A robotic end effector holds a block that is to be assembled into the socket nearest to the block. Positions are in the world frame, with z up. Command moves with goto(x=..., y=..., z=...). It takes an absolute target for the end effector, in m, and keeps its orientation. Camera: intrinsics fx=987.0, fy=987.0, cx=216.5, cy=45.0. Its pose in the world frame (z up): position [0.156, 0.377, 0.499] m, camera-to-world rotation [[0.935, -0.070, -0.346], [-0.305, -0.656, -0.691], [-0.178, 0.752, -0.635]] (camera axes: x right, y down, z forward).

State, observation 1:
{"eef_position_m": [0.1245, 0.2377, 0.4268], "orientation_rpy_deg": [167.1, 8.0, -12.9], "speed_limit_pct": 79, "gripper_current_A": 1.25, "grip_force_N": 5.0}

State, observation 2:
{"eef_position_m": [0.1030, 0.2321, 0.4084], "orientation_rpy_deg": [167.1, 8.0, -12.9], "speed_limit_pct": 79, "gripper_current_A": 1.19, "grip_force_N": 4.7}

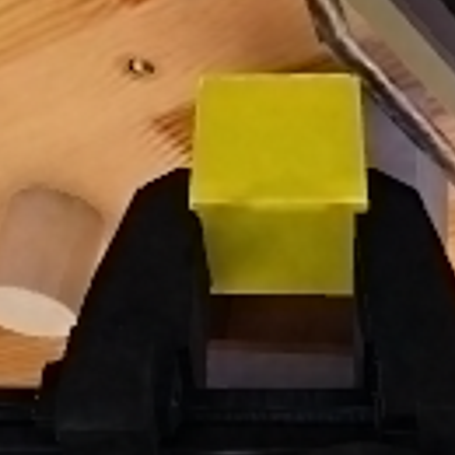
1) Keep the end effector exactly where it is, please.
goto(x=0.1030, y=0.2321, z=0.4084)
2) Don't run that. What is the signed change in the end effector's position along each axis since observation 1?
[-0.0215, -0.0056, -0.0184]
